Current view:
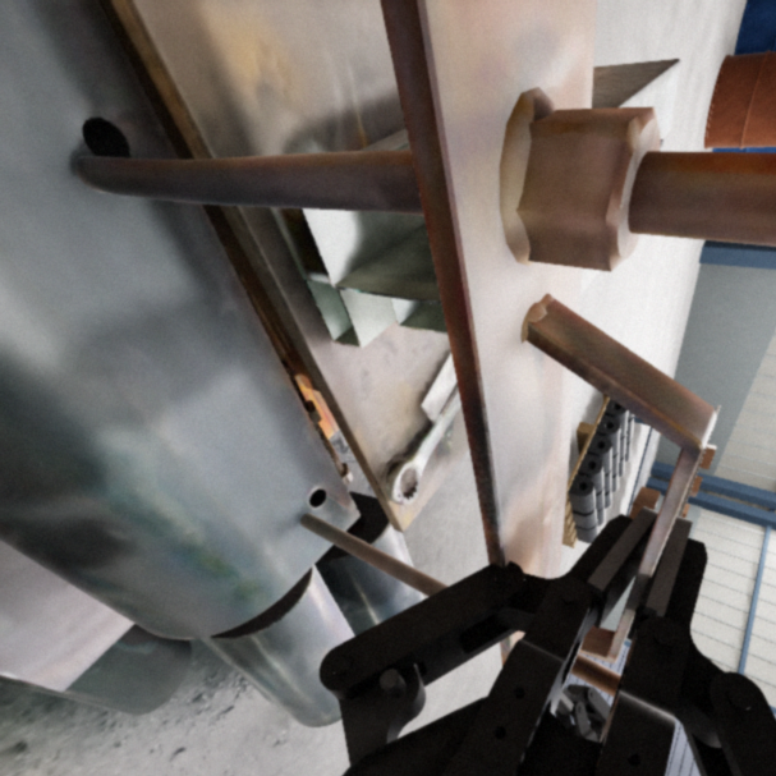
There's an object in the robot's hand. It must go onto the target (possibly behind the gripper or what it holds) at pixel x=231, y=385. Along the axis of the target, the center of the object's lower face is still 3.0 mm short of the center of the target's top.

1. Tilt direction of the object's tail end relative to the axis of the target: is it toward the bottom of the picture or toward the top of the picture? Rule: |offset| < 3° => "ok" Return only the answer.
ok
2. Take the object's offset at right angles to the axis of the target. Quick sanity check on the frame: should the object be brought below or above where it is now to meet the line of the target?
Above
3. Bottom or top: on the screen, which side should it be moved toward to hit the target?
top
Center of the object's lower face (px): x=230, y=400
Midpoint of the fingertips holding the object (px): x=652, y=543
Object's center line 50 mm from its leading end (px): x=294, y=425
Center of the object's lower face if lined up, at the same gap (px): x=234, y=386
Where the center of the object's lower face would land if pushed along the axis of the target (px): x=226, y=399
